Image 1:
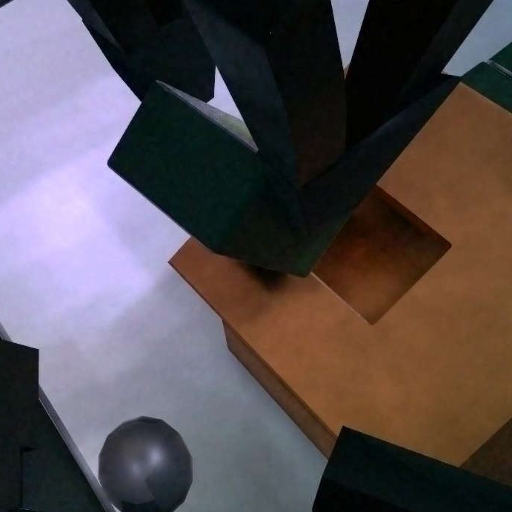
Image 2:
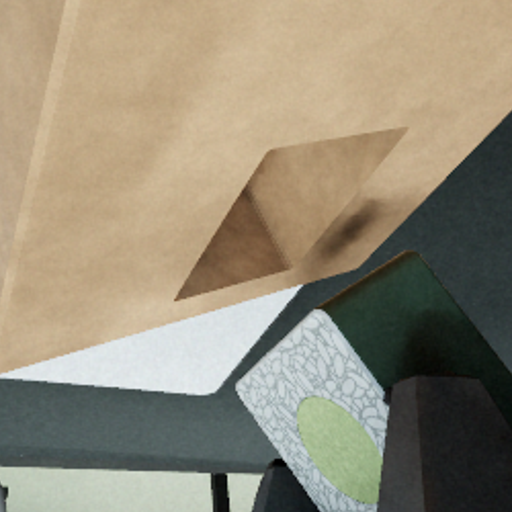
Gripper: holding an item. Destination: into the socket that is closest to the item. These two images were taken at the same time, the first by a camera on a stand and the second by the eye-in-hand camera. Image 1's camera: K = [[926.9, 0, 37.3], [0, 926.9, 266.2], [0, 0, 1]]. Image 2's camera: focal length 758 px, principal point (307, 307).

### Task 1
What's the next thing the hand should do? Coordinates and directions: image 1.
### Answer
Swing the item's tail end 11° right and 5° up in the image, pivoting on its leading end. Roll it 4° clockwise, as seen from its tail end. Shift the item 0.0101 m right and 0.0058 m down in the image. Then slide it straight in.
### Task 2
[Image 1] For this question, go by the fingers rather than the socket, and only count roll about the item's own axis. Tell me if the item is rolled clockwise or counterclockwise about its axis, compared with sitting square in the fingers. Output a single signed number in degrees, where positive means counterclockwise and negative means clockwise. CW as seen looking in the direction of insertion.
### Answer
4
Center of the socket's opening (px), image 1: (345, 231)
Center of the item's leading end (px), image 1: (278, 199)
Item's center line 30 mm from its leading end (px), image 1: (197, 167)
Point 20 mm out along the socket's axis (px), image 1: (313, 200)
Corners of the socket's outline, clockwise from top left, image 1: (323, 143), (454, 244), (370, 328), (251, 220)
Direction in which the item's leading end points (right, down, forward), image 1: [0.73, 0.17, 0.67]
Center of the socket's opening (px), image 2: (282, 221)
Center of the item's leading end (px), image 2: (315, 320)
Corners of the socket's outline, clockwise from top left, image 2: (266, 149), (413, 125), (293, 268), (171, 302)
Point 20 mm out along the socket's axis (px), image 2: (344, 337)
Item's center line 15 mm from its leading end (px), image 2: (371, 396)
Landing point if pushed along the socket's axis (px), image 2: (279, 250)
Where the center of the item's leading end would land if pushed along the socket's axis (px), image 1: (300, 219)
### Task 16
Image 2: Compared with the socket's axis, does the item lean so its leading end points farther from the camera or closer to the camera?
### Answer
Closer
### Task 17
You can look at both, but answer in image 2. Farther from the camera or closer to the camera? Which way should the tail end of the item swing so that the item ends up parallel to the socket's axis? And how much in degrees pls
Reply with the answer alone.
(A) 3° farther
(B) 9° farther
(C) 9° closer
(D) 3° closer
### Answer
C
